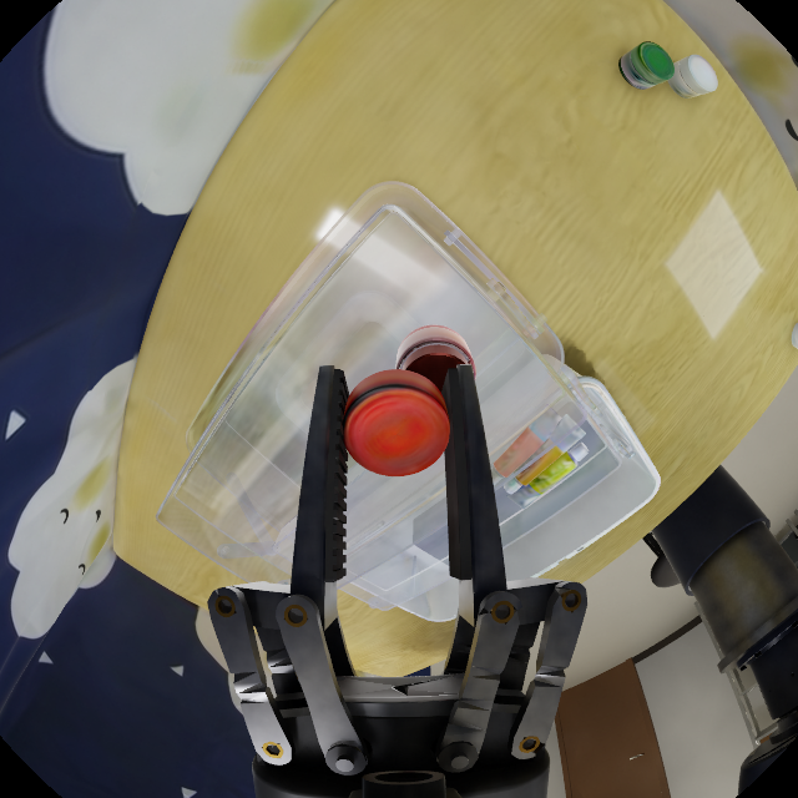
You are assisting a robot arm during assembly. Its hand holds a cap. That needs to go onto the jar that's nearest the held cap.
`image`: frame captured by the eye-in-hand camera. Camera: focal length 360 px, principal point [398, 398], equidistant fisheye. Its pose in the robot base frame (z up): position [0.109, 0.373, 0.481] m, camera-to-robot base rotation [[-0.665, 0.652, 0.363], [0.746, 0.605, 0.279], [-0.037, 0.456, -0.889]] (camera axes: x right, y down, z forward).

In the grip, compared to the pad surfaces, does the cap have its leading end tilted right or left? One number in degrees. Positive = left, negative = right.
0
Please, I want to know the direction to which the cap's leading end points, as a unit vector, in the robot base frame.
[0.04, -0.04, -1.00]
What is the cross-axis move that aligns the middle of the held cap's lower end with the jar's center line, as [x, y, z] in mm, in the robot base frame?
[-11.2, 9.8, 0.0]
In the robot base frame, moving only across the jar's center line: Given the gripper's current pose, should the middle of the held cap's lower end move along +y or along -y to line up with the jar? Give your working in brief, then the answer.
Move right ≈ 14.8 mm, along [-0.70, 0.72, 0.00]
Move farther from the camera ≈ -1.2 mm, along [0.72, 0.70, 0.00]
y: 14.8 × 0.72 + -1.2 × 0.7 = 9.8 mm
Answer: +y
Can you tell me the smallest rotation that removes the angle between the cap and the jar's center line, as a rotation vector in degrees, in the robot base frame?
[2, 2, 0]
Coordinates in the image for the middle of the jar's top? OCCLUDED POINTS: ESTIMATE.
[437, 387]
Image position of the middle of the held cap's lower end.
[395, 416]
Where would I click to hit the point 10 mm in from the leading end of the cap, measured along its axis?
[396, 432]
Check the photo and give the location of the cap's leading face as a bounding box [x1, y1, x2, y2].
[345, 369, 446, 456]
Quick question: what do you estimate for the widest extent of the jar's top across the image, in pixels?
75 px
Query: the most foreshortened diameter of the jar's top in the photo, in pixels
67 px
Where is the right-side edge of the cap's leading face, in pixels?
[446, 413]
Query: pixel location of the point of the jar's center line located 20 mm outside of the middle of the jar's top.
[441, 414]
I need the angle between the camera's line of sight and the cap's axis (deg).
30°
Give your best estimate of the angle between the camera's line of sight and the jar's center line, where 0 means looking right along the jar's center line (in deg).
26°
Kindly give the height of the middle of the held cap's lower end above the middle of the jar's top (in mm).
18.5 mm
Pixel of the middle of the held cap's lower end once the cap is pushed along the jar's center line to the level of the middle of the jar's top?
[398, 391]
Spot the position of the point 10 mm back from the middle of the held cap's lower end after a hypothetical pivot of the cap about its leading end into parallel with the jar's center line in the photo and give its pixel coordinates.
[394, 432]
